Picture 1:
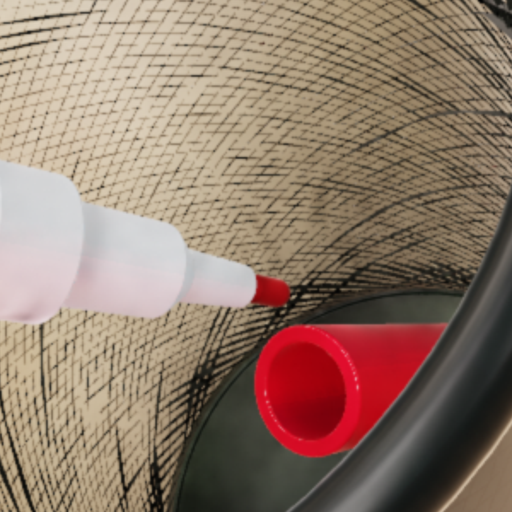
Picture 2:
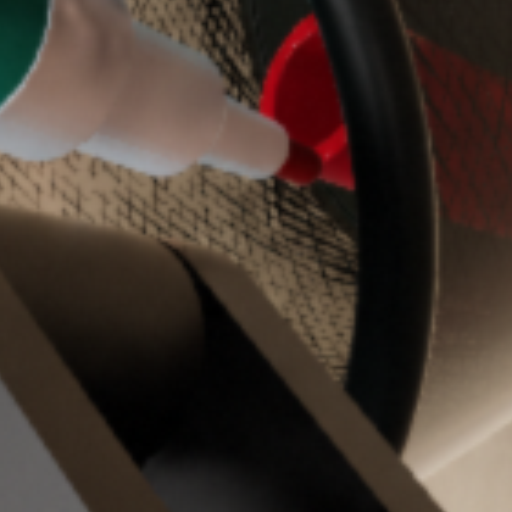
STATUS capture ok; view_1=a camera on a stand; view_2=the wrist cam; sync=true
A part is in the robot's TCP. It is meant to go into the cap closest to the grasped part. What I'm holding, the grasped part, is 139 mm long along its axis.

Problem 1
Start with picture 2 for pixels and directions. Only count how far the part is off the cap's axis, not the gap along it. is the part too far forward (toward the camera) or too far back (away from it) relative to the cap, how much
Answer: too far forward, 10 mm
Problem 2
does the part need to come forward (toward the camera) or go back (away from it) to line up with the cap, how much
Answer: back, 10 mm
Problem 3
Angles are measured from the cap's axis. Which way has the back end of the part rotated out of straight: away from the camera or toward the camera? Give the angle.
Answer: Toward the camera, 11.1°
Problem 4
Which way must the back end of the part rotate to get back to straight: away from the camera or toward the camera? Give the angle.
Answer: Away from the camera, 11.1°
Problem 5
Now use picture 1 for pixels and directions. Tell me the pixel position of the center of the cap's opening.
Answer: (303,390)
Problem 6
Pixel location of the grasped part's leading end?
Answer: (285,294)
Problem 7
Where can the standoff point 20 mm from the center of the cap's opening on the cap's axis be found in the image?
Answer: (192,405)
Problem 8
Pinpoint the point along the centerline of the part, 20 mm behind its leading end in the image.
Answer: (155,270)
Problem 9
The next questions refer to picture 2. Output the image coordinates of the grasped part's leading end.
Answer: (313,169)
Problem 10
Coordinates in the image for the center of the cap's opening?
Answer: (316,85)
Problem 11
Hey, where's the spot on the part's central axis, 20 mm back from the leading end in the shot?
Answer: (173,113)
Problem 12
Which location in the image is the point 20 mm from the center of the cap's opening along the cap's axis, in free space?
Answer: (158,20)
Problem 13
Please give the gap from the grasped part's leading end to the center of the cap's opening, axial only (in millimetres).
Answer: 4 mm
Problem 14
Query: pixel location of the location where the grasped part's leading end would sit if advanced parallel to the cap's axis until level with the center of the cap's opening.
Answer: (347,182)
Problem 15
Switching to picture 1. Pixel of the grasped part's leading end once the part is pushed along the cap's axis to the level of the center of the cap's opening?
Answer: (307,294)
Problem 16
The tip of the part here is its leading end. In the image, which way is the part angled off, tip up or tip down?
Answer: Tip down
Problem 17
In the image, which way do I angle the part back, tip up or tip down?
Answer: Tip up
